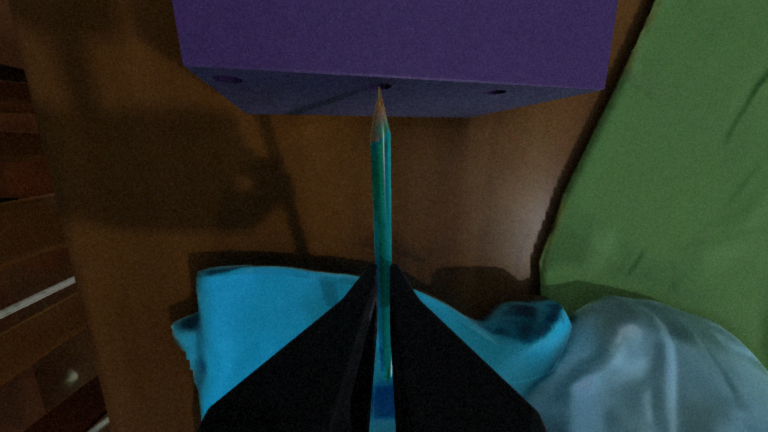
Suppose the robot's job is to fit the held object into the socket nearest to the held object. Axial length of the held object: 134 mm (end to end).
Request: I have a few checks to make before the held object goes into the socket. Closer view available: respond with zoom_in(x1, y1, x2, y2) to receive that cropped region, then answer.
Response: zoom_in(310, 30, 450, 170)
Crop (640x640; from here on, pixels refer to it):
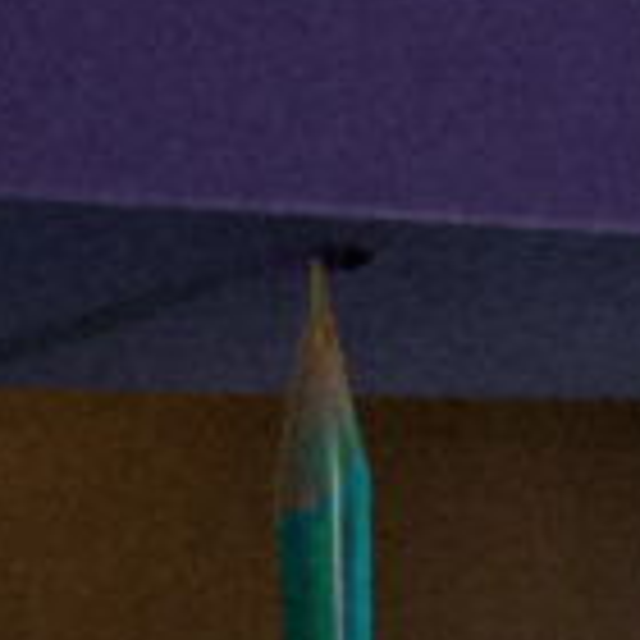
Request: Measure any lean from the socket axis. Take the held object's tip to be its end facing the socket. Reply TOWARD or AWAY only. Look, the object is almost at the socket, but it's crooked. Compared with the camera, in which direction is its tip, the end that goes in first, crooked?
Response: TOWARD
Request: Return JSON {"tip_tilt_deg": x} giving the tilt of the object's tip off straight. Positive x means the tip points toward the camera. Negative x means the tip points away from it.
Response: {"tip_tilt_deg": 14}
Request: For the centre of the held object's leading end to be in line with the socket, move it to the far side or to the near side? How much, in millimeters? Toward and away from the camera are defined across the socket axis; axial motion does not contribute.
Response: far side, 5 mm
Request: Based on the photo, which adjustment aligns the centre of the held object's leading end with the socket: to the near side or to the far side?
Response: far side
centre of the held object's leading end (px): (315, 258)
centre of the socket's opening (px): (320, 259)
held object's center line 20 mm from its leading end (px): (323, 568)
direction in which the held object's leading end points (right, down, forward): [-0.02, -0.89, -0.46]
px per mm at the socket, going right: 14.8
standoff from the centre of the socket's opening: 1 mm
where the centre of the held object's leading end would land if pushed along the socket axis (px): (315, 243)
